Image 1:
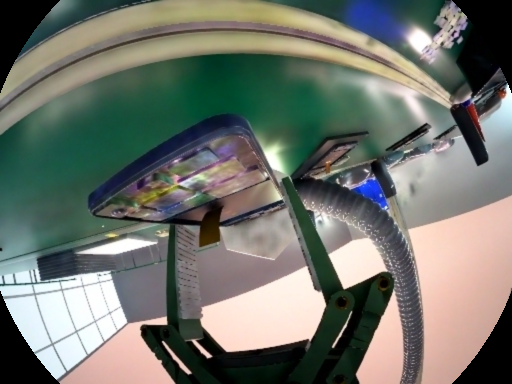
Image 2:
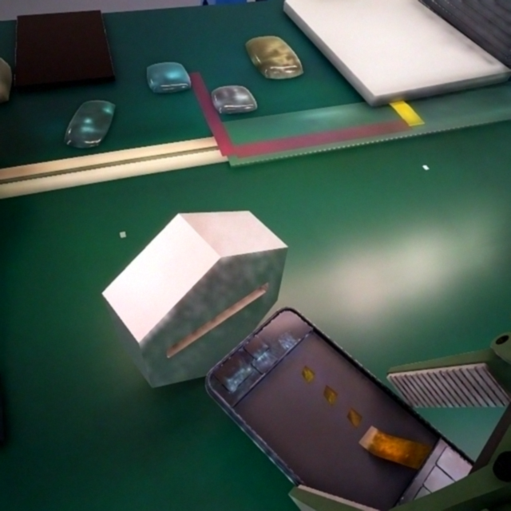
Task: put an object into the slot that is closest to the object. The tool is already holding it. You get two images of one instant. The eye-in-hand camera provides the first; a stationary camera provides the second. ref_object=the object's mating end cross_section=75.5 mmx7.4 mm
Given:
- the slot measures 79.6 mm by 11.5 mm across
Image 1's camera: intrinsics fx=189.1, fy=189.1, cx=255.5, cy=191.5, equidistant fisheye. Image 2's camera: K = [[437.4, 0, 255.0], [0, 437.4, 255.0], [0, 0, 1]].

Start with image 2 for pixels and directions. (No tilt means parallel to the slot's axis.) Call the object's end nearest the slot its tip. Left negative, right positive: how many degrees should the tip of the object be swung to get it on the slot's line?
5°

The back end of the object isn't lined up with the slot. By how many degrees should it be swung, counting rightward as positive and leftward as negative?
-5°

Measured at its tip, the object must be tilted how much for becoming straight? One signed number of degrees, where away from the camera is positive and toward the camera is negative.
+4°

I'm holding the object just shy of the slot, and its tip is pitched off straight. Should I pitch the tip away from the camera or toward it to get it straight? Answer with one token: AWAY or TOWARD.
AWAY

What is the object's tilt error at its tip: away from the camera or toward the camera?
The tip is off by 4° toward the camera.

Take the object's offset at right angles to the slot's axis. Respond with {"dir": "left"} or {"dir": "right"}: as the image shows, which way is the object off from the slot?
{"dir": "right"}

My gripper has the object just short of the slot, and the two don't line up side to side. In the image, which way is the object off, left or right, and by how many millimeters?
Right, 3 mm
